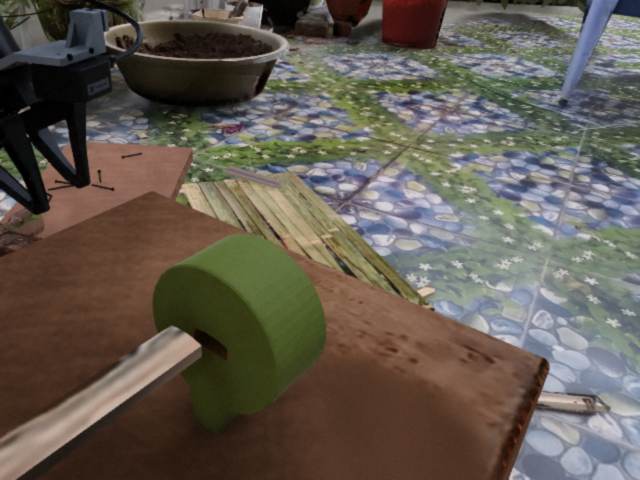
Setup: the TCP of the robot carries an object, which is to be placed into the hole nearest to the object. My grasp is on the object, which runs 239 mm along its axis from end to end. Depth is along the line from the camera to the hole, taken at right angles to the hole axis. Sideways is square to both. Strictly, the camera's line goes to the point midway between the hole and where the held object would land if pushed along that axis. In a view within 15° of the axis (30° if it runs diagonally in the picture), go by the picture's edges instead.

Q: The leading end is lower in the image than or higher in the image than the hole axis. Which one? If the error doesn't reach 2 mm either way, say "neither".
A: higher
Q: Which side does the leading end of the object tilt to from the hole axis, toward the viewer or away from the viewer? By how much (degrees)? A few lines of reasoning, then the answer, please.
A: If it were straight, the object would be seen about 59° from end-on
It's seen about 59° from end-on
Its tail end leans 59 - 59 = 0°
=> 0°
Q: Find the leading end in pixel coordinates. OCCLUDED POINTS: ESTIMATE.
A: (186, 339)
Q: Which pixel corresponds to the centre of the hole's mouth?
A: (210, 342)
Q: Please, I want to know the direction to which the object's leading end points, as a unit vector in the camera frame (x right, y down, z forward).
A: [0.57, -0.38, 0.73]
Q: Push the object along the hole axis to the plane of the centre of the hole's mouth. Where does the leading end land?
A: (199, 330)
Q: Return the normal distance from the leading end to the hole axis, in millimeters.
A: 5.2 mm
